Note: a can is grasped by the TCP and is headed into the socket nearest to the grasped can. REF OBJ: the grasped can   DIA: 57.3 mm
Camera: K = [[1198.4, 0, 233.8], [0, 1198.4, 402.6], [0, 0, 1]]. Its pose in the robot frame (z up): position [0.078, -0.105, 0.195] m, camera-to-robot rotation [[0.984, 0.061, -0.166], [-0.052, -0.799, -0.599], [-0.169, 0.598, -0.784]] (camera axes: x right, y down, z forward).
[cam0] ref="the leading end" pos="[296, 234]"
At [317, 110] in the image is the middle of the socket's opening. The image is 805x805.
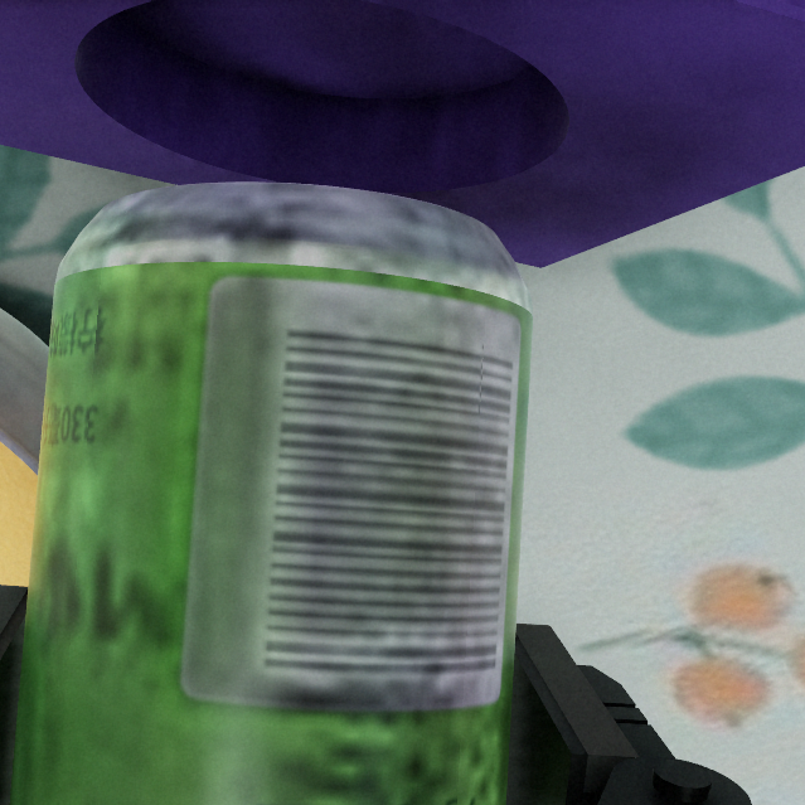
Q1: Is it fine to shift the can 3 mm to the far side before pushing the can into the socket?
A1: No. That move goes the wrong way. Swing the can's rear end 4 degrees left and 3 degrees to the near side, pivoting on its leading end. Shift the can 3 mm to the near side. Then guide it straight in.

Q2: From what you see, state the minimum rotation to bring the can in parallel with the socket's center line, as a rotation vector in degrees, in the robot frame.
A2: [-4, -3, -3]

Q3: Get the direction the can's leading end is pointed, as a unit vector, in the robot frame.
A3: [0.00, 0.75, -0.67]

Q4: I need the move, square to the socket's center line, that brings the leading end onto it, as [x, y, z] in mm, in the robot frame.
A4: [0.7, 1.9, 2.0]

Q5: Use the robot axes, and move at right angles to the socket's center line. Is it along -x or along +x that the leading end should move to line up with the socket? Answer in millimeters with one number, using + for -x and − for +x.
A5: -1

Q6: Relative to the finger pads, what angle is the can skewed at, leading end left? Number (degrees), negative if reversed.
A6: 0

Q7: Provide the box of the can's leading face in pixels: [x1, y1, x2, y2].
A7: [91, 178, 506, 274]

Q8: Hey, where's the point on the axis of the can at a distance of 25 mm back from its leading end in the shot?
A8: [282, 437]

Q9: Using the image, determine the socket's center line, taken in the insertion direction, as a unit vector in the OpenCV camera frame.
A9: [0.15, -0.98, 0.13]

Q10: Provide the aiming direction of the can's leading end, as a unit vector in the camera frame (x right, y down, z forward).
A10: [0.07, -0.99, 0.08]

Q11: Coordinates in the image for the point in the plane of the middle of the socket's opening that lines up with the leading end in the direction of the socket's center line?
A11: [313, 118]

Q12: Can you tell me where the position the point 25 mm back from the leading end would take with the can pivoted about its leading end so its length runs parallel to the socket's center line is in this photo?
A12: [266, 434]
